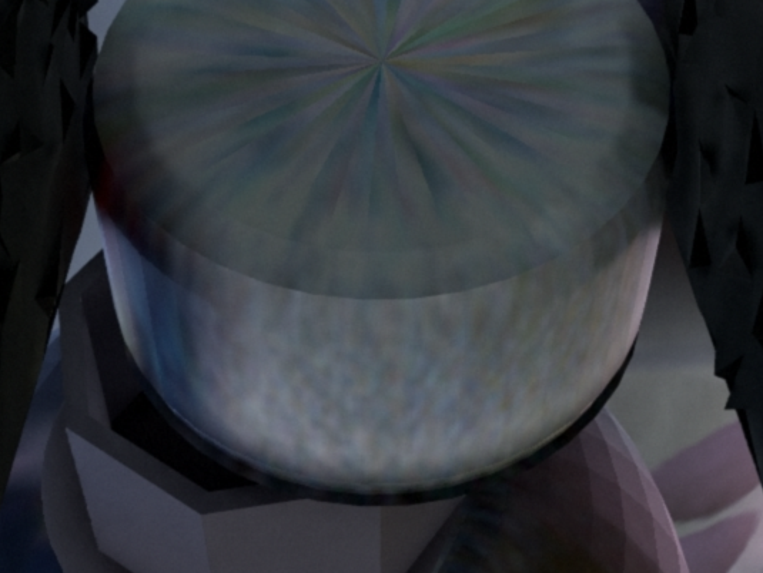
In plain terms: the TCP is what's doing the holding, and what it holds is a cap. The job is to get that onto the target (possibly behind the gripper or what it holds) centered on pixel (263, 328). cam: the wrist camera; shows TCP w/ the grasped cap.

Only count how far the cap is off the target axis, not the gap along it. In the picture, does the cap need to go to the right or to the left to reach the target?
It needs to go to the left.
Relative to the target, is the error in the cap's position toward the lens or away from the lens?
Away from the lens
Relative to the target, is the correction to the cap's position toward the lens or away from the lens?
Toward the lens
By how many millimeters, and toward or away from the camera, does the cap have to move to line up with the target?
1.3 mm toward the camera.
